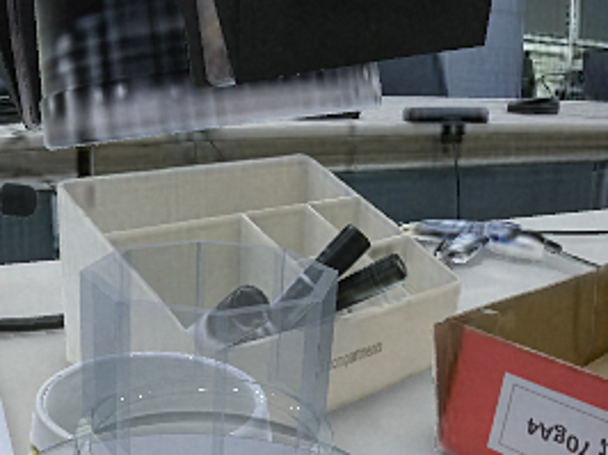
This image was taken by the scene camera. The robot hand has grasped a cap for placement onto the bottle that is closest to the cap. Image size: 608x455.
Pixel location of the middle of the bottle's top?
[211, 270]

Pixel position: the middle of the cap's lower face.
[214, 127]

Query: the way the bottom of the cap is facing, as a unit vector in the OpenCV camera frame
[0.13, 0.98, 0.13]

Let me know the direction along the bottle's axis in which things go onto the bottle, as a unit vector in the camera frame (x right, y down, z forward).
[-0.01, 0.97, 0.25]

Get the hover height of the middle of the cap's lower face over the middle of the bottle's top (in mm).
14.7 mm

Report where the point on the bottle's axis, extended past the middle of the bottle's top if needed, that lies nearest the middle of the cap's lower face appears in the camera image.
[214, 125]

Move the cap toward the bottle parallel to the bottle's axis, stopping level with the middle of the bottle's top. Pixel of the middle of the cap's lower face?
[211, 276]

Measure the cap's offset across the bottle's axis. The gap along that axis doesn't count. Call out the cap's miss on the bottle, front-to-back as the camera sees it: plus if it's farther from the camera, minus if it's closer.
-2.1 mm

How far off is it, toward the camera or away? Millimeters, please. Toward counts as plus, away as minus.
+2.1 mm

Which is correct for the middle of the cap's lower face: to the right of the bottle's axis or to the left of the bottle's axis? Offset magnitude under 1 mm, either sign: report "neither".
neither

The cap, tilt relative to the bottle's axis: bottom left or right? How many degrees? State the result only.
Right, 8°

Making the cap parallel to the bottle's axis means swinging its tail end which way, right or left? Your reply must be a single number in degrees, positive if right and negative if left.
8

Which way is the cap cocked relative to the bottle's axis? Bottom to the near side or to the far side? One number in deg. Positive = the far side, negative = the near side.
-7

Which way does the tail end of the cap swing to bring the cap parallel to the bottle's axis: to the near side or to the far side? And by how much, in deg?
Near side, 7°
